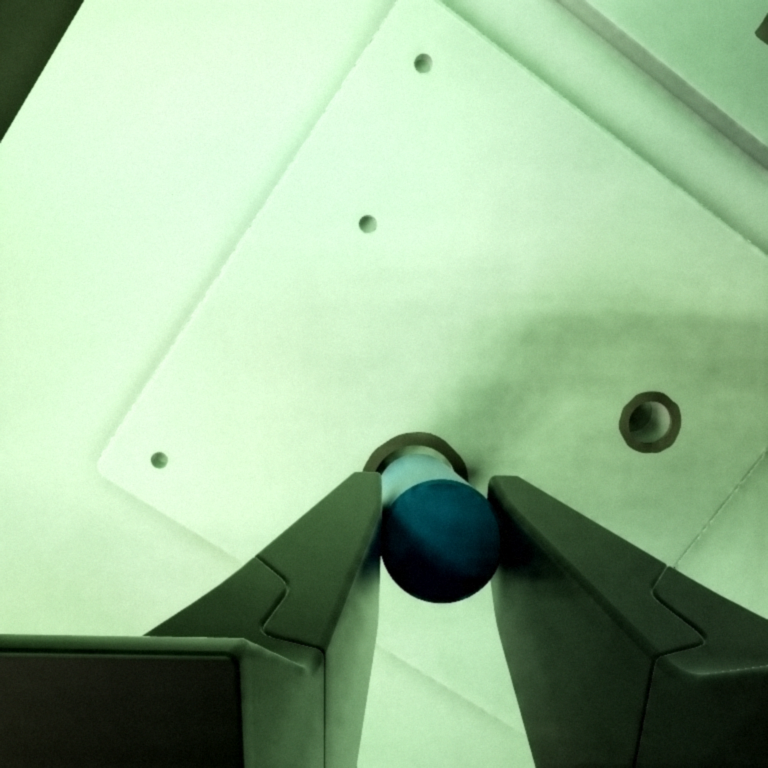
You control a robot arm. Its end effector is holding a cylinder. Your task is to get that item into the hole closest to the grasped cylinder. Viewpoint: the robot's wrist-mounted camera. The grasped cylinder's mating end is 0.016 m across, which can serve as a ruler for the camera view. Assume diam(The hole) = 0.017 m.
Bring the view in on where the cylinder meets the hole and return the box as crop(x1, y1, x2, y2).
crop(220, 330, 610, 720)
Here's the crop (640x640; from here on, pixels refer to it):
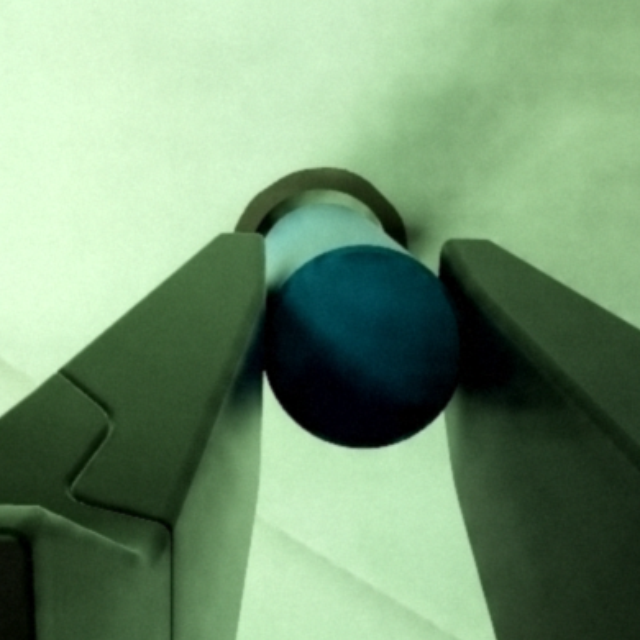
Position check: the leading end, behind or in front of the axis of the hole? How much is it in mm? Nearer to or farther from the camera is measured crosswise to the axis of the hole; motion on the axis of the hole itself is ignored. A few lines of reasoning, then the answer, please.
Leading end at [324, 269], hole at [319, 256]
Gap along the axis ≈ 4.2 mm
Pushed straight in, it lands at [321, 258]
Its miss has a component of 1.8 px away from the viewer
Scale that way ≈ 7.76 px/mm
Offset = 1.8 / 7.76 = 0.2 mm
So: 0.2 mm behind
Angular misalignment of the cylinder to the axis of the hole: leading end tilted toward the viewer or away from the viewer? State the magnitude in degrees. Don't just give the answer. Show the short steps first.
Leading end at [324, 269]
30 mm back along its center line: [344, 307]
If it were straight, that would be at [353, 375]
The difference has a component of 64.9 px toward the viewer
At about 9.92 px/mm, that's 64.9 / 9.92 = 6.5 mm
Its back end leans asin(6.5 / 30) = 13° that way, so its leading end points away from the viewer
So: 13 degrees away
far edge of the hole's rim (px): [336, 320]
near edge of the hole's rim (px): [301, 191]
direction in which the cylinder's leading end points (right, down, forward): [-0.02, 0.03, 1.00]
